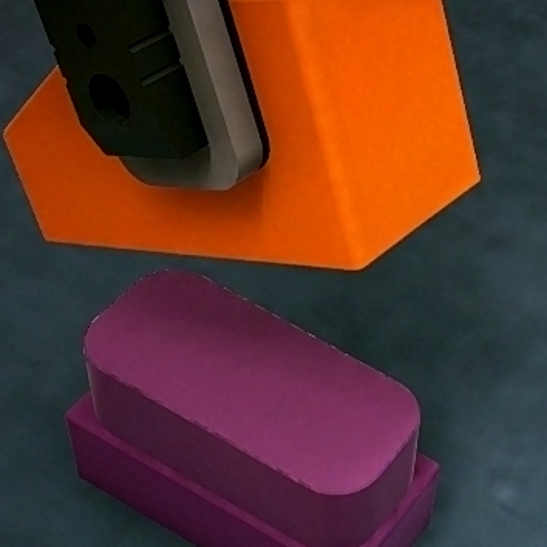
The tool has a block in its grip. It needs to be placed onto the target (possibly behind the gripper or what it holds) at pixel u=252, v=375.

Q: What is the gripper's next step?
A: Swing the block's top 15 deg right and 24 deg towards the camera, pivoting on its leading end. Move the block 2 mm left and 1 mm away from the camera. Then slide it straight on.
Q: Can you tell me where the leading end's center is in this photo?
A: [258, 212]
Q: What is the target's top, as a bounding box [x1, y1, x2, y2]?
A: [59, 252, 441, 512]
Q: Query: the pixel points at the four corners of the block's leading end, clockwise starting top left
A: [42, 243], [176, 163], [483, 179], [362, 274]
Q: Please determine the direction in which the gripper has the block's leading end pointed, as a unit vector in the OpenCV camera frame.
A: [0.17, 0.83, 0.53]
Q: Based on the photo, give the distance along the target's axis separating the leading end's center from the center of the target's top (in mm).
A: 41 mm
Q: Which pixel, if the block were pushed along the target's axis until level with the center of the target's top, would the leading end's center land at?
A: [261, 380]
